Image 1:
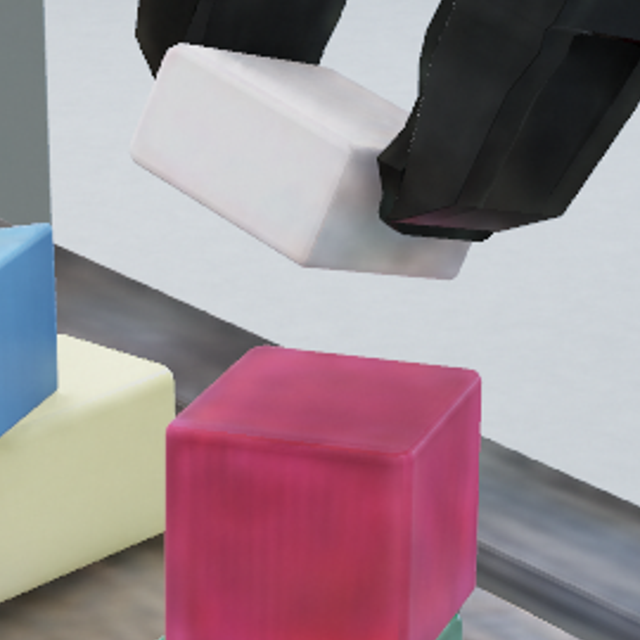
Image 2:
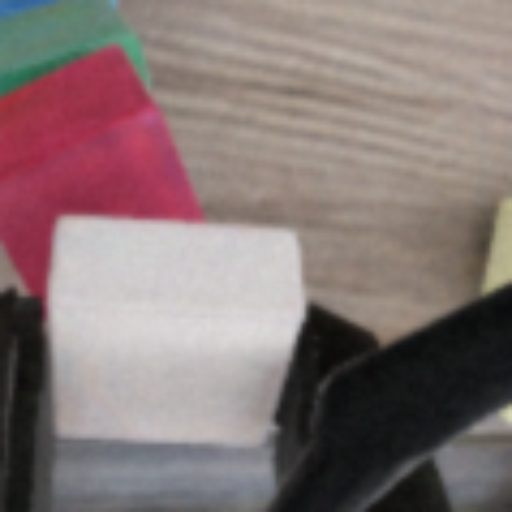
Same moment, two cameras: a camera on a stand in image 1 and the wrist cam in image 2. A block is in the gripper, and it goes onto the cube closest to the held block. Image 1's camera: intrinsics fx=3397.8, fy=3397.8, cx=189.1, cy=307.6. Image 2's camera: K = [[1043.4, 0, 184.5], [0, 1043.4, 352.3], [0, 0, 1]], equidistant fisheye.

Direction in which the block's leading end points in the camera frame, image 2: [0.00, -0.80, 0.60]
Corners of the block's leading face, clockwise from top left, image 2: [55, 210], [297, 225], [264, 362], [57, 351]
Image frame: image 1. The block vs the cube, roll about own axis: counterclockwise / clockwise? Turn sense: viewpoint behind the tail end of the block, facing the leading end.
Clockwise
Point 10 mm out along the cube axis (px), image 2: [117, 261]
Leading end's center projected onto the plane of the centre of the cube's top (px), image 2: [135, 223]
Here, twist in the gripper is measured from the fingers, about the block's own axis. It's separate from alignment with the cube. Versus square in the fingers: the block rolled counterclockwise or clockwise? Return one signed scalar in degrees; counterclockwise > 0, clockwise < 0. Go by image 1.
-1.5
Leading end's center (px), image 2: [168, 292]
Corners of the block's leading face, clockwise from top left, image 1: [120, 157], [277, 176], [458, 285], [304, 271]
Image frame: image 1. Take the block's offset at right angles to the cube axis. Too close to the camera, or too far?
Too far.
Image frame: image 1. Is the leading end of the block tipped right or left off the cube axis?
Left
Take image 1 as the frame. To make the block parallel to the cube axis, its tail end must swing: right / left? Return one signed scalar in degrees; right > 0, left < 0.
-22.3
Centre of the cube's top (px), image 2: [104, 228]
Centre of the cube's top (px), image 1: [325, 394]
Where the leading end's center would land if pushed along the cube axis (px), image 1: [292, 385]
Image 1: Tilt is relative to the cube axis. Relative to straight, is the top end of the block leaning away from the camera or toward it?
It leans 4.4 degrees away from the camera.
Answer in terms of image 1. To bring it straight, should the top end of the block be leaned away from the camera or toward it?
Lean it 4.4 degrees toward the camera.
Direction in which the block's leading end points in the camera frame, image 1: [-0.36, 0.90, 0.25]
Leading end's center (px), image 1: [290, 221]
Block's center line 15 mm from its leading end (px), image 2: [167, 383]
